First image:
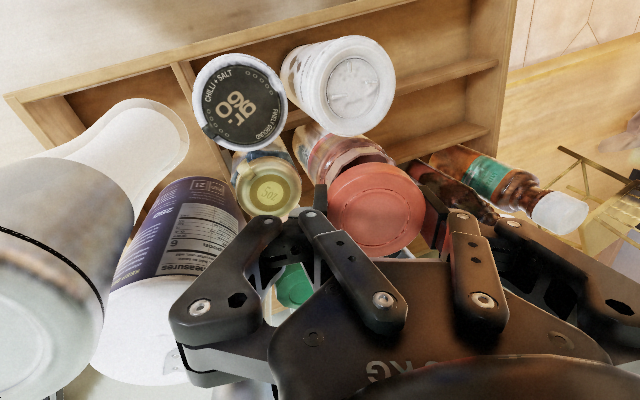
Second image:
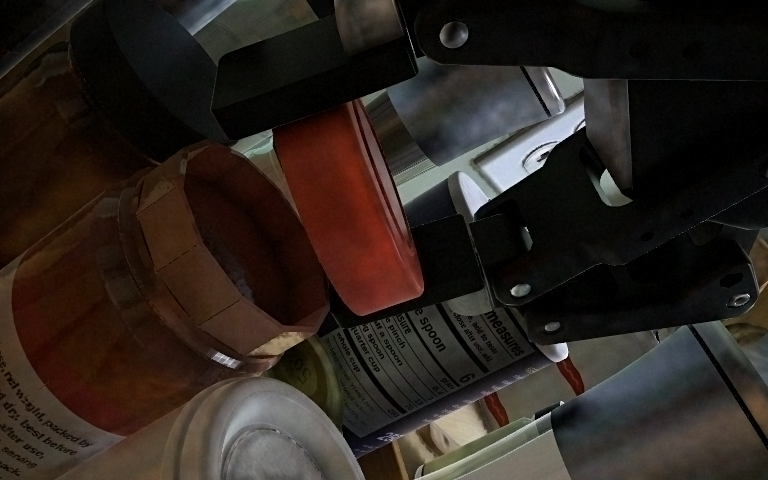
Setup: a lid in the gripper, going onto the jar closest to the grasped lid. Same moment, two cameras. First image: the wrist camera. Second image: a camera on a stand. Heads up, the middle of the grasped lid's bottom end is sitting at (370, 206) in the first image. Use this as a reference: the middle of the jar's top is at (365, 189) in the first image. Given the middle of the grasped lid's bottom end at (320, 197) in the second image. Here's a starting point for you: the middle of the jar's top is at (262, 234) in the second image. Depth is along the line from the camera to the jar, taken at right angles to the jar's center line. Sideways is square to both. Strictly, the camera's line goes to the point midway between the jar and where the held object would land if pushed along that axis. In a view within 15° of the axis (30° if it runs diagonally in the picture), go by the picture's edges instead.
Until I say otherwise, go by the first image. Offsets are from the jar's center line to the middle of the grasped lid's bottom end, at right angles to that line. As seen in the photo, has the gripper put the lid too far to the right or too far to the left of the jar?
It has put it too far to the left.
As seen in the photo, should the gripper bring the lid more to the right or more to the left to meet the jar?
It should bring it more to the right.
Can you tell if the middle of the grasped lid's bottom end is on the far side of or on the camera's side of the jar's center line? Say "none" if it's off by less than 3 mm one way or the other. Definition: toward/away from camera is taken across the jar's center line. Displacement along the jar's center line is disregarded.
none
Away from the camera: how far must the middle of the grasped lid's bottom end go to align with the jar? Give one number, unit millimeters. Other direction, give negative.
-1.0
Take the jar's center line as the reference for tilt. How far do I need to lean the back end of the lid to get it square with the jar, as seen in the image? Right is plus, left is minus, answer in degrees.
11.3°
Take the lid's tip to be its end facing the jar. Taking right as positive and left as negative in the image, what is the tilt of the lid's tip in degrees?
11.3°
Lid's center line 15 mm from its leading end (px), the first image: (375, 219)
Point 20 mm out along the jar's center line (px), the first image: (380, 203)
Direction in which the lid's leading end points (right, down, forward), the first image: [0.00, -0.48, 0.88]
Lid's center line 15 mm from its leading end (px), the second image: (384, 174)
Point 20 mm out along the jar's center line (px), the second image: (335, 186)
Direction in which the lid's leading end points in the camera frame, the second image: [-0.93, 0.34, 0.11]
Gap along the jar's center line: 14.2 mm
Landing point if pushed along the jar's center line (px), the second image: (271, 229)
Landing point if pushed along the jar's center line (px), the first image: (360, 195)
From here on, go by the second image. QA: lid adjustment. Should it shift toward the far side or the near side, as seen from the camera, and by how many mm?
Near side, 5.2 mm
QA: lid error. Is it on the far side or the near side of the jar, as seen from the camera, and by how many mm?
Far side, 5.2 mm
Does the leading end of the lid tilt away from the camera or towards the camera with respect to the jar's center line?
Towards
